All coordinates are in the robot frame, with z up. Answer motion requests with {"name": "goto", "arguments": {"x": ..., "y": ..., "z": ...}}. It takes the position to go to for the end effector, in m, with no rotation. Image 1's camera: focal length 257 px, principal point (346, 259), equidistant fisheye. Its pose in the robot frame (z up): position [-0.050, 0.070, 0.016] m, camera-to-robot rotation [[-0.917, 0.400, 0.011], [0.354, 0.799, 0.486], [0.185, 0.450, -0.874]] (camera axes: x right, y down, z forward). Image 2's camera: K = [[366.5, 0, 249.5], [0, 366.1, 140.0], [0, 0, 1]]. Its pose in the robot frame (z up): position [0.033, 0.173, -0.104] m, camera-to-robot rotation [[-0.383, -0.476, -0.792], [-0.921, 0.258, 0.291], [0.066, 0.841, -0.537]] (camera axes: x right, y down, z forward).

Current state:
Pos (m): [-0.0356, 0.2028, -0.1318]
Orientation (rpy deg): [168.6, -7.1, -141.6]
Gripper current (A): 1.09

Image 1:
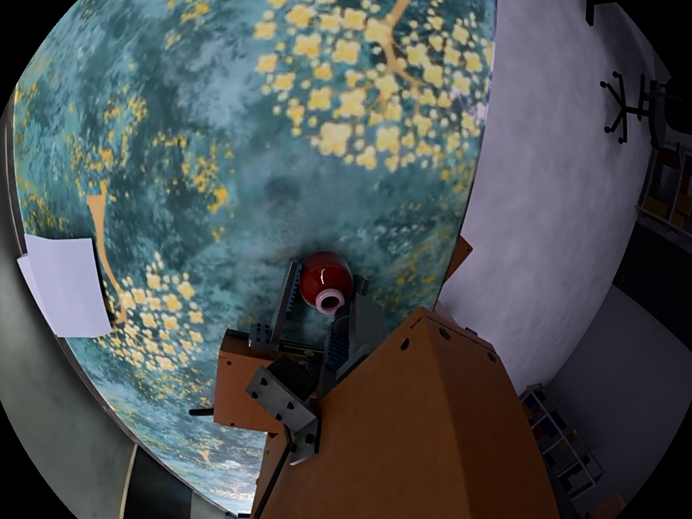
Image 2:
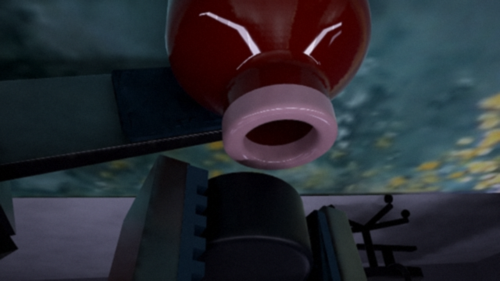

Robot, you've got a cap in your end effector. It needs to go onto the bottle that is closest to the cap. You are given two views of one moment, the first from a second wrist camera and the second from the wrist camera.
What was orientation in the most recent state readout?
[168.6, -7.1, -141.6]
